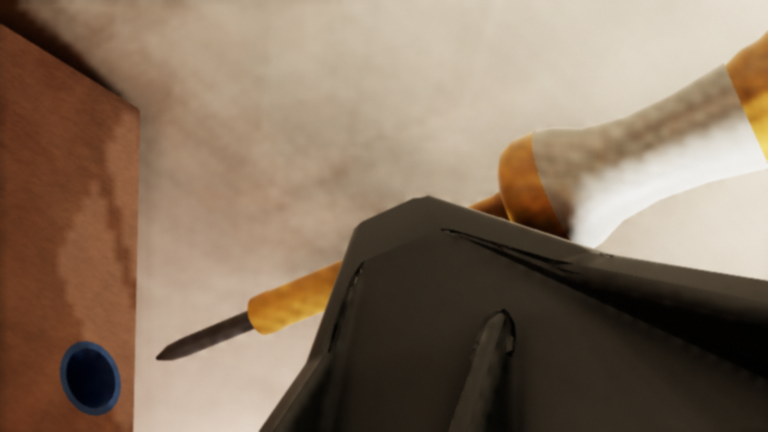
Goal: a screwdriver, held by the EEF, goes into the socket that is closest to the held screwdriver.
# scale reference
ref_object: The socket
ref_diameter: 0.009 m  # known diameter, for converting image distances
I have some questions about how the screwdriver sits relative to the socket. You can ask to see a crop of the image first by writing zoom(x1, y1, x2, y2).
zoom(10, 122, 320, 432)
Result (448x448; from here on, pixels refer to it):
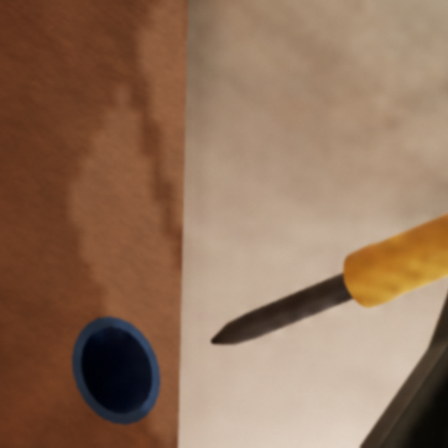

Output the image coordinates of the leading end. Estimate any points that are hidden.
(213, 341)

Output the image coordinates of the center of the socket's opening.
(117, 369)

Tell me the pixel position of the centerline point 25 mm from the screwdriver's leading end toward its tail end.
(393, 267)

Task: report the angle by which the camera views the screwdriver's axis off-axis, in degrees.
49°

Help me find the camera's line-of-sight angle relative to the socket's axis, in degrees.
44°

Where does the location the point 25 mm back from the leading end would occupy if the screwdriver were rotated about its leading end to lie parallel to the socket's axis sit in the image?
(393, 267)

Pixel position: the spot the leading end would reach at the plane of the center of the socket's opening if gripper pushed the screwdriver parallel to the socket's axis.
(200, 347)

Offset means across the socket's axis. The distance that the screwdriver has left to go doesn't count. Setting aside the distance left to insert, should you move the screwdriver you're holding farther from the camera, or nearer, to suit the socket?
Nearer
